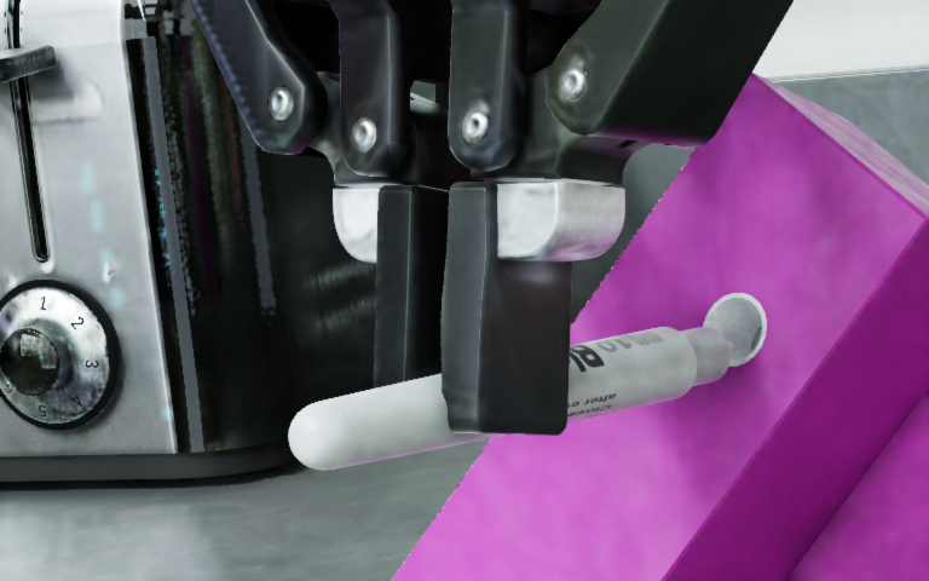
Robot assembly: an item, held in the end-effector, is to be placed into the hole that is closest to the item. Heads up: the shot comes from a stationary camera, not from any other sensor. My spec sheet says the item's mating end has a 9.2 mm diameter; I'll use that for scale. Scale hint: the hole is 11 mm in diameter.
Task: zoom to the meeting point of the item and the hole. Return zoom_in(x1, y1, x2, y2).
zoom_in(590, 240, 800, 450)
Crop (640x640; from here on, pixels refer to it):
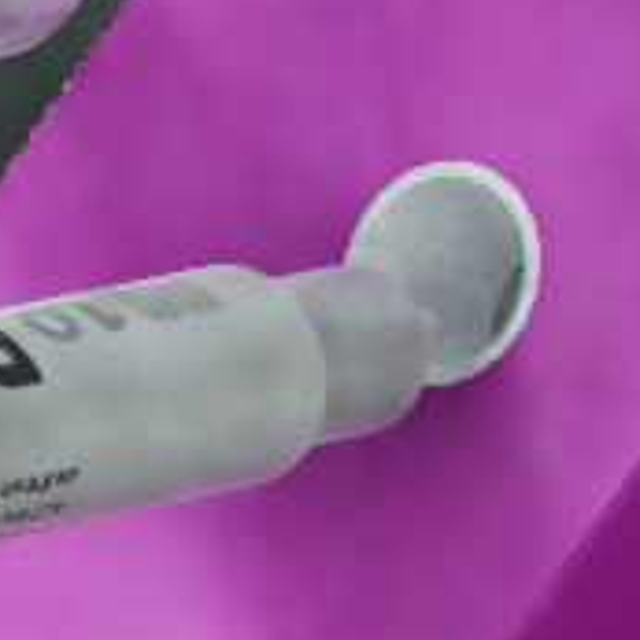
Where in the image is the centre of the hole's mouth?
[440, 273]
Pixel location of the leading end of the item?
[433, 332]
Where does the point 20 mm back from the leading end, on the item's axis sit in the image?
[211, 378]
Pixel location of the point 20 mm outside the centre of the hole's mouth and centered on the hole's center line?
[242, 202]
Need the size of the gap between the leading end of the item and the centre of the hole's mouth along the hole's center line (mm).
2.2 mm
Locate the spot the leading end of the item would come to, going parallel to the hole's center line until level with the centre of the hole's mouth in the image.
[455, 340]
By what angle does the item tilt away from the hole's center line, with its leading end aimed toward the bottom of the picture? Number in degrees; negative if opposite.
-18
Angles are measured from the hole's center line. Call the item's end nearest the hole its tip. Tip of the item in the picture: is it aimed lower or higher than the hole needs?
higher
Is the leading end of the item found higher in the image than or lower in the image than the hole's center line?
Lower
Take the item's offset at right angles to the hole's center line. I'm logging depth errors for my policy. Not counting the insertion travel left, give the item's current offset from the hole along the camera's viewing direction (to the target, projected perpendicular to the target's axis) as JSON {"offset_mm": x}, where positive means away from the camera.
{"offset_mm": -2.4}
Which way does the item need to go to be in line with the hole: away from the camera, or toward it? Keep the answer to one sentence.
It needs to go away from the camera.
